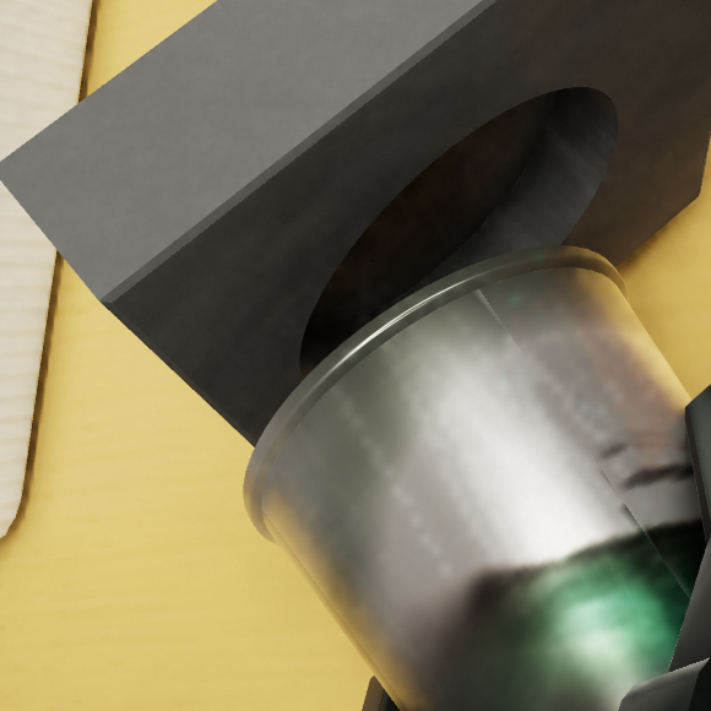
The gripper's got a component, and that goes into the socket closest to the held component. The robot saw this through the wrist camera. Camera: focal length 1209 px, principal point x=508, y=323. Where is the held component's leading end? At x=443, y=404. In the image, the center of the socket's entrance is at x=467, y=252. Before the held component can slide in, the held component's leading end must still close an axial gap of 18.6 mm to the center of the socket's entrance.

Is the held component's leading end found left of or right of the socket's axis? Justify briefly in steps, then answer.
Leading end at x=443, y=404, socket at x=467, y=252
Gap along the axis ≈ 18.6 mm
Pushed straight in, it lands at x=369, y=322
Its miss has a component of 119.3 px left
Scale that way ≈ 6.11 px/mm
Offset = 119.3 / 6.11 = 19.5 mm
Final answer: Left

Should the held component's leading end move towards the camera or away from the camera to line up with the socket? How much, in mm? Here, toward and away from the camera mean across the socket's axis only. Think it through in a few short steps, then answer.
Leading end at x=443, y=404, socket at x=467, y=252
Gap along the axis ≈ 18.6 mm
Pushed straight in, it lands at x=369, y=322
Its miss has a component of 15.3 px towards the camera
Scale that way ≈ 2.26 px/mm
Offset = 15.3 / 2.26 = 6.8 mm
Final answer: 6.8 mm away

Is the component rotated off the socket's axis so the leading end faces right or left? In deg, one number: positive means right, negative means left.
6

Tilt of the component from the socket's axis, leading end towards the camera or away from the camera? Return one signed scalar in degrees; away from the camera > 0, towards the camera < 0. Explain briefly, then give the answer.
If it were straight, the component would be seen about 73° from end-on
It's seen about 65° from end-on
Its back end leans 73 - 65 = 8° towards the camera, so its leading end points away from the camera
Final answer: 8
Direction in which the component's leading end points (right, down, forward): [-0.54, -0.71, 0.44]
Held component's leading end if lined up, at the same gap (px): x=541, y=329
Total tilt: 11°
